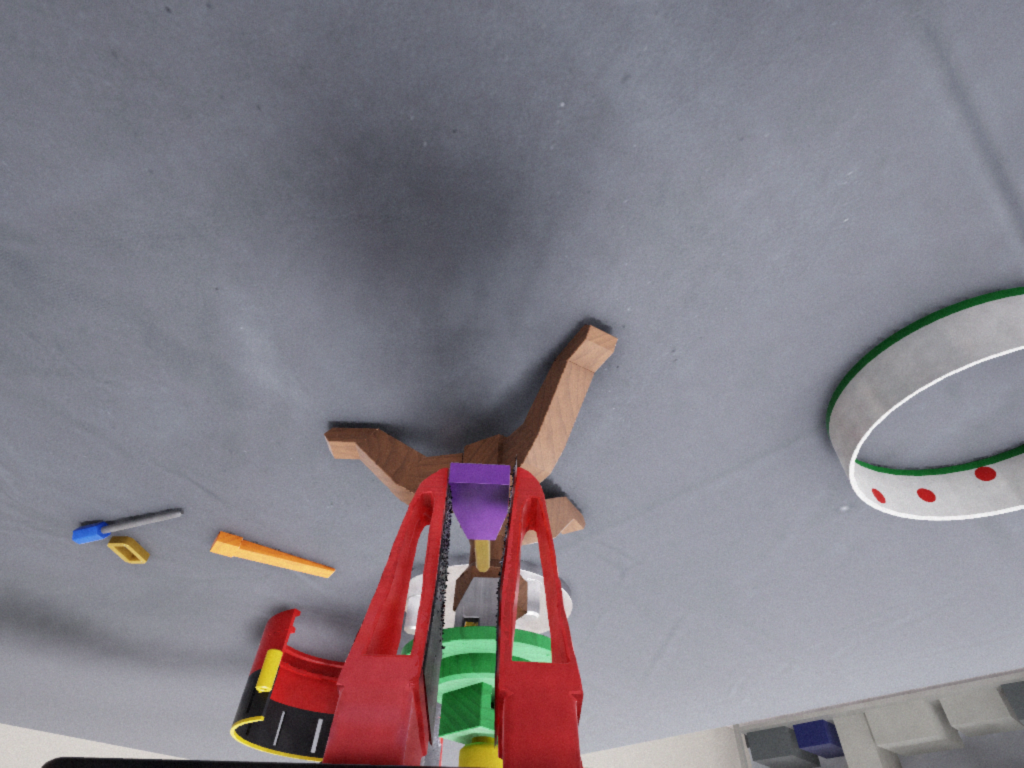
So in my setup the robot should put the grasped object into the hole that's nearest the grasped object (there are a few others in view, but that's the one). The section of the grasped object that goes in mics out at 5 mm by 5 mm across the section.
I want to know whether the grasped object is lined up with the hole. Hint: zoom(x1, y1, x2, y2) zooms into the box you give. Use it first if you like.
zoom(400, 480, 560, 640)
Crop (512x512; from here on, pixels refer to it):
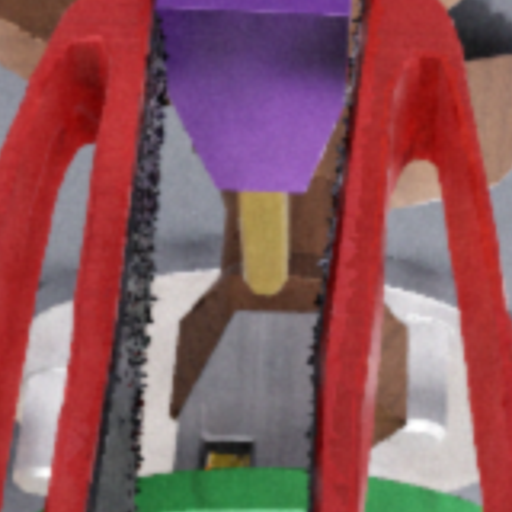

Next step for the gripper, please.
Swing the grasped object's rear end 9° to the far side, pivoting on its leading end. Shift the grasped object 7 mm left and 9 mm to the near side. Then slide it straight in.
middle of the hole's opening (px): (226,463)
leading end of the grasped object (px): (266,275)
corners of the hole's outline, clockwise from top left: (204,438), (251,440), (248,488), (200,486)
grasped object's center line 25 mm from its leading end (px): (263,196)
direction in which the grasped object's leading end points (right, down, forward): [-0.03, 0.59, 0.81]
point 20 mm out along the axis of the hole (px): (217,393)
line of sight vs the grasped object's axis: 18°
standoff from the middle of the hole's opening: 30 mm
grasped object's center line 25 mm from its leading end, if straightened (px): (258,161)
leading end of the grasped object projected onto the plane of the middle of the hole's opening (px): (274,387)
